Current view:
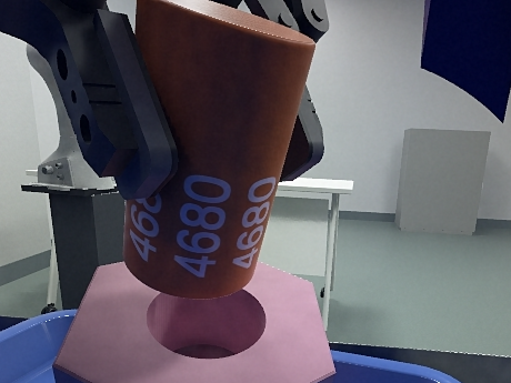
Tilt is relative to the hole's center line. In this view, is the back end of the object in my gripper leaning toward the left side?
No

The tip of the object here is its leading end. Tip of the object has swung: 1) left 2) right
1

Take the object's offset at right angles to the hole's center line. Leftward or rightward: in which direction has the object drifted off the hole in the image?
Leftward
